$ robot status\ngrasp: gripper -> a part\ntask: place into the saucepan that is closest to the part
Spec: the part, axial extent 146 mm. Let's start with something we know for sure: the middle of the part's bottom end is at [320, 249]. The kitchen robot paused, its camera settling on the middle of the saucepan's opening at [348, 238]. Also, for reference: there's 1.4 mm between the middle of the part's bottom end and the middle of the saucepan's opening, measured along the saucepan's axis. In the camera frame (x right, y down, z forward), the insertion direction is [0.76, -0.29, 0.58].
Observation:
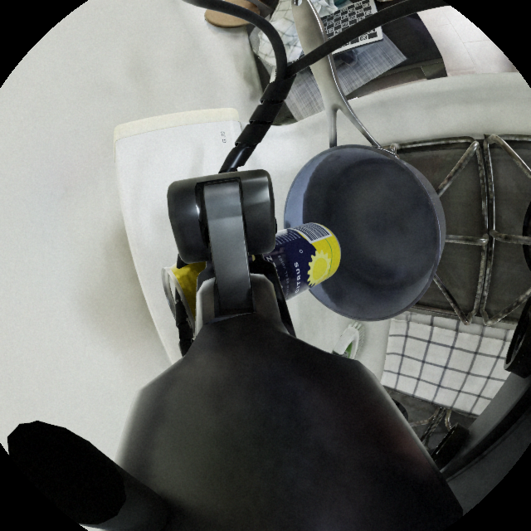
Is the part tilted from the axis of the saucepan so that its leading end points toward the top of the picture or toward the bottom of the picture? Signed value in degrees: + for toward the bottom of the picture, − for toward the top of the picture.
0
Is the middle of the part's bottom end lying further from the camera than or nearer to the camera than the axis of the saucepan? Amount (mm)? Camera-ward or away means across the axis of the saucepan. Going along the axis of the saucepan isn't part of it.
34.3 mm further
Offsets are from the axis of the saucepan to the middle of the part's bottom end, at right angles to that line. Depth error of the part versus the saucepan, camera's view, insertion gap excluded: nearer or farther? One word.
farther
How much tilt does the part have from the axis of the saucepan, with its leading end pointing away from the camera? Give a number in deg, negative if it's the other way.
0
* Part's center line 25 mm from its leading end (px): [304, 256]
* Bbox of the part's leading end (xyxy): [302, 225, 341, 273]
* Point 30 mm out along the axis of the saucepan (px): [329, 245]
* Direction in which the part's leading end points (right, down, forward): [0.76, -0.29, 0.58]
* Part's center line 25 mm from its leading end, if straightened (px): [304, 256]
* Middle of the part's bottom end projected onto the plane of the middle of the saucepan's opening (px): [321, 249]
